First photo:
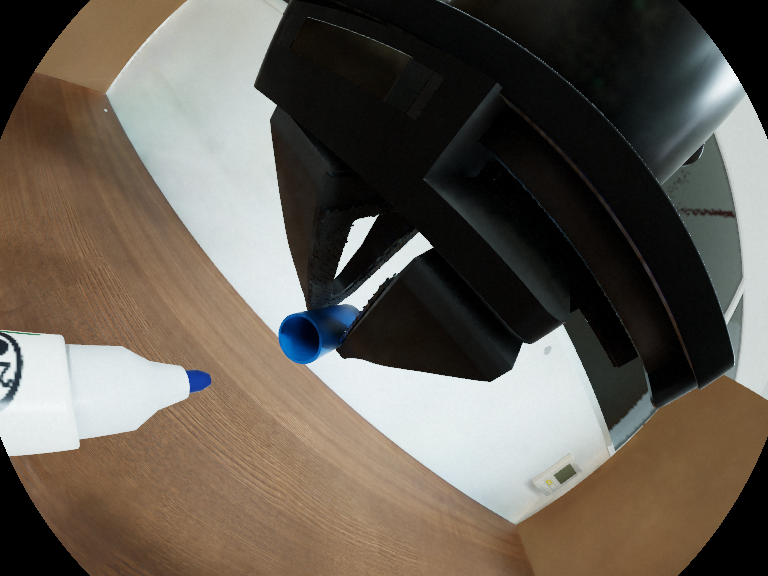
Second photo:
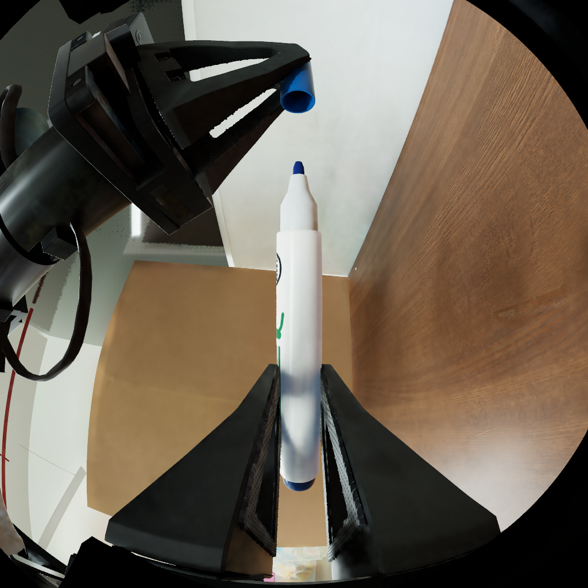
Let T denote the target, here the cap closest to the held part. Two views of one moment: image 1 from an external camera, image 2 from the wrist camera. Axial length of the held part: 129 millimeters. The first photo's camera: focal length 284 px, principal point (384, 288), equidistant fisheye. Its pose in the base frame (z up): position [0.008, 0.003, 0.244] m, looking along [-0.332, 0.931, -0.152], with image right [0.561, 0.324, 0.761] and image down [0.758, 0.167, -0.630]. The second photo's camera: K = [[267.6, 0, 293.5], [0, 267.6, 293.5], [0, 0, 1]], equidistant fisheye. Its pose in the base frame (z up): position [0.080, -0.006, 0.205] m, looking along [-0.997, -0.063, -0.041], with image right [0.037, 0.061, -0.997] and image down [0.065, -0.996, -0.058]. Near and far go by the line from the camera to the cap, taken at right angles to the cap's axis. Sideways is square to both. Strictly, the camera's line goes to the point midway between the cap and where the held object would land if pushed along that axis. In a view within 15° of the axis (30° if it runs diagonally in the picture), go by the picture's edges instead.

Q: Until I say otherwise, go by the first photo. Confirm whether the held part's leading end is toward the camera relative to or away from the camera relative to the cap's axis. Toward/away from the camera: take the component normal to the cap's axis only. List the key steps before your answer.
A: The first photo: leading end at (210, 378), cap at (299, 339)
The second photo: leading end at (298, 160), cap at (297, 101)
Let g be the gap along the axis, d the offset away from the first photo's camera, and s the offset downward in the first photo
s ≈ 1.4 mm
In the first photo it looks 19.1 mm out along the axis: 0.56 g + 0.83 d - 0.01 s = 19.1
In the second photo it looks -0.3 mm across the axis (right is positive): 0.93 d + 0.37 s = -0.3
Solving: g = 35.4 mm, d = -0.9 mm
Answer: toward
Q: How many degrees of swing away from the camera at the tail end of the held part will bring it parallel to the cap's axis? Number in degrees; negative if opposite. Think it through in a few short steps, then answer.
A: Leading end at (210, 378)
10 mm back along its center line: (164, 384)
If it were straight, that would be at (169, 394)
The difference has a component of 1.4 px away from the camera
At about 2.53 px/mm, that's 1.4 / 2.53 = 0.6 mm
Its tail end leans asin(0.6 / 10) = 3° that way, so its leading end points toward the camera
Answer: -3
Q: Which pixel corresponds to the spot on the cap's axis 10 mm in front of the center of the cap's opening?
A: (279, 346)
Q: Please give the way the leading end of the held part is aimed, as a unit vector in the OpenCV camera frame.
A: [0.36, 0.11, 0.93]
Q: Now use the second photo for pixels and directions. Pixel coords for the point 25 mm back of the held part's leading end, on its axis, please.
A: (298, 226)
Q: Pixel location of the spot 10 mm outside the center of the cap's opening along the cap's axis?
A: (298, 116)
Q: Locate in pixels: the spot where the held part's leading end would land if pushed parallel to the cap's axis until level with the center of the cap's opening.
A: (296, 99)
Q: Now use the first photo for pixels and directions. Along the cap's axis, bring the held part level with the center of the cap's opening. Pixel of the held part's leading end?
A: (303, 342)
